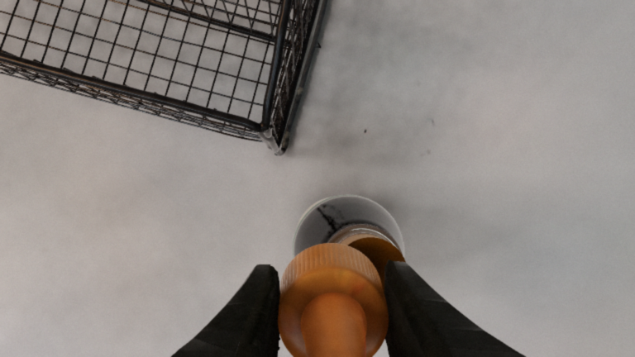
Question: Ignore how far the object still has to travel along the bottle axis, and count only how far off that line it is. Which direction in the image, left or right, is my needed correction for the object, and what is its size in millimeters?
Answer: Right, 14.0 mm
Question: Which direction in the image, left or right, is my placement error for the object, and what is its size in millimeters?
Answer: Left, 14.0 mm
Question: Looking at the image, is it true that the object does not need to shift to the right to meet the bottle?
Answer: No
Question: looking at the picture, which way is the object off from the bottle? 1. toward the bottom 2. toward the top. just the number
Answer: 1
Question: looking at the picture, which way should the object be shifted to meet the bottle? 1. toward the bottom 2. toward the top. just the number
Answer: 2
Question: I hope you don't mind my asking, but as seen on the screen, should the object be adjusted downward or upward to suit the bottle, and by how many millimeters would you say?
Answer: Upward, 3.2 mm
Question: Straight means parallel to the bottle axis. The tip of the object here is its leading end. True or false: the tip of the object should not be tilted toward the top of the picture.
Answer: True
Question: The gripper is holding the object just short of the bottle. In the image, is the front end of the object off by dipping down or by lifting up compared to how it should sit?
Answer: up
